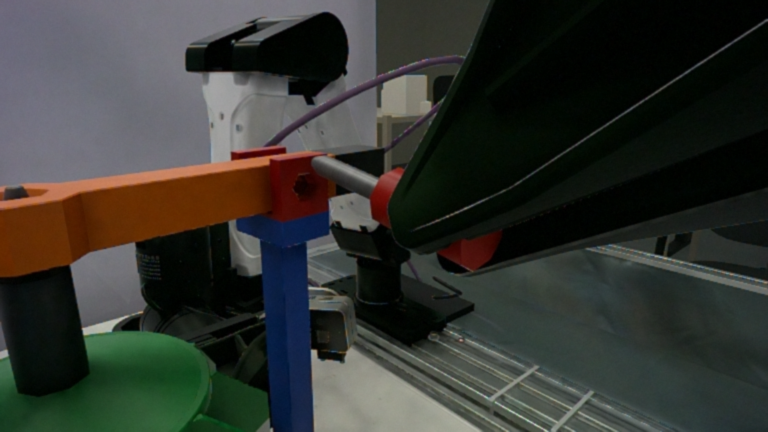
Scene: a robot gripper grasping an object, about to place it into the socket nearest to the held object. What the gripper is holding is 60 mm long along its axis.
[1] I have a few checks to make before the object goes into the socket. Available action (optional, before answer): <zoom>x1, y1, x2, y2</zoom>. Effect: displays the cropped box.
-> <zoom>260, 110, 380, 230</zoom>
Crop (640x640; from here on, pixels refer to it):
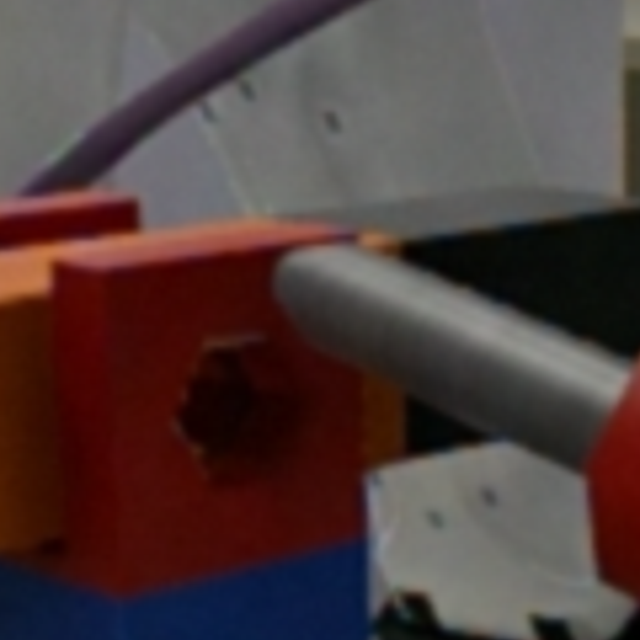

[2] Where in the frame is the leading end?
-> (296, 277)

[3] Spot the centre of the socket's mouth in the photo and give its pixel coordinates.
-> (244, 409)

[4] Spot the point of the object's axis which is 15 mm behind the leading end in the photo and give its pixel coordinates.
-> (469, 356)

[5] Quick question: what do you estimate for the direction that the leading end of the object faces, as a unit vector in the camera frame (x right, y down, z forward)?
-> [-0.67, -0.34, 0.66]

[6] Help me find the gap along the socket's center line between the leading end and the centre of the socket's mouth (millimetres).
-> 3.7

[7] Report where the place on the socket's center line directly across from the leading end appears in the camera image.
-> (286, 419)

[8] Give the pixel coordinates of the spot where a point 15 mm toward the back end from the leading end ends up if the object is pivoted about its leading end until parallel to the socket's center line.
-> (489, 311)

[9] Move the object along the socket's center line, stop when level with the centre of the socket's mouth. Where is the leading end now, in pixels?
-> (253, 269)

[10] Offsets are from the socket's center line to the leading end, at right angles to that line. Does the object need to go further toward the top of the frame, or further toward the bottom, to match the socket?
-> Further toward the bottom

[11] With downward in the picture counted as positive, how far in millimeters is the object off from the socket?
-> -7.7 mm

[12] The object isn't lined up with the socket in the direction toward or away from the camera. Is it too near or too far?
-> Too near

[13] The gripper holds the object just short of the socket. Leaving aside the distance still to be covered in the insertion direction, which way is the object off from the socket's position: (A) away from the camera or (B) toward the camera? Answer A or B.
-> B

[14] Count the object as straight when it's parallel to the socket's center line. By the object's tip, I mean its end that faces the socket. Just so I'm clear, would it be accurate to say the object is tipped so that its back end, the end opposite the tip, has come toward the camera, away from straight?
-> Yes

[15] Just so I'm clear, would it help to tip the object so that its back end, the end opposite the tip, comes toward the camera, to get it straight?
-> No

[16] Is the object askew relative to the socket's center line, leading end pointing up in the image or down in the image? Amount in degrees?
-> 9° up

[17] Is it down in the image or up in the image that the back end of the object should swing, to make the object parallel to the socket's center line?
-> Up

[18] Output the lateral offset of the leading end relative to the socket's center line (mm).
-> 7.8

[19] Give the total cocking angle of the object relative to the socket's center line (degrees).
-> 10
